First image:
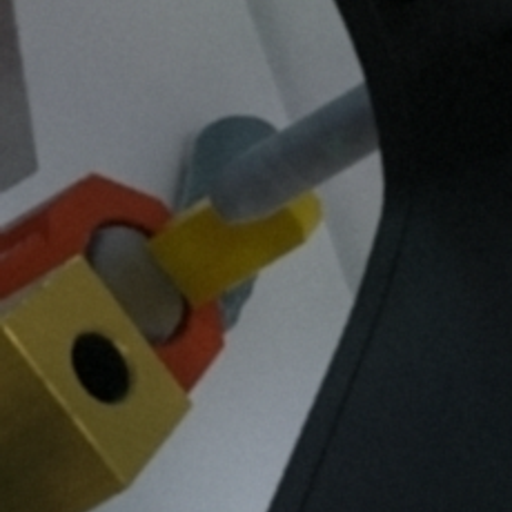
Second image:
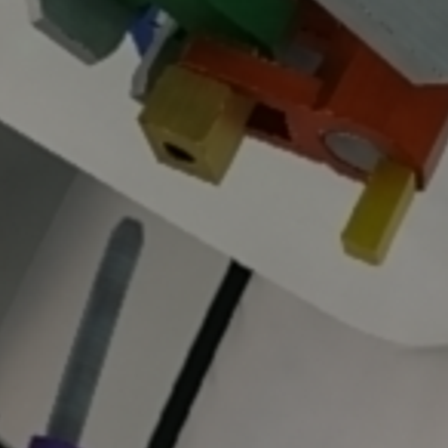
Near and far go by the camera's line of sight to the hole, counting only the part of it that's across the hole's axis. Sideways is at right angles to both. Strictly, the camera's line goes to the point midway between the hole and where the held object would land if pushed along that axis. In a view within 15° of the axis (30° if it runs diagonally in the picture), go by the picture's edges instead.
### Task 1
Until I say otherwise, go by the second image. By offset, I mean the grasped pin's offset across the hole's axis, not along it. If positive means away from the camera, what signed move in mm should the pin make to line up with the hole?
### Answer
+9 mm

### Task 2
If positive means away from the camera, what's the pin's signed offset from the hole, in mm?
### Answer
-9 mm

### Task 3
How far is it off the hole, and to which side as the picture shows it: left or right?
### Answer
2 mm to the left

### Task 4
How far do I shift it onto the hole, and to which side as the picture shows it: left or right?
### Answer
2 mm to the right

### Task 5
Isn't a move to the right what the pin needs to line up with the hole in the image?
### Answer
Yes

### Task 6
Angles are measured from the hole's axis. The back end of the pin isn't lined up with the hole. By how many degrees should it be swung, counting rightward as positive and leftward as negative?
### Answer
-7°

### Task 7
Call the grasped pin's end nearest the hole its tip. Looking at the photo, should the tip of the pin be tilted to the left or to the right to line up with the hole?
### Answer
To the right.
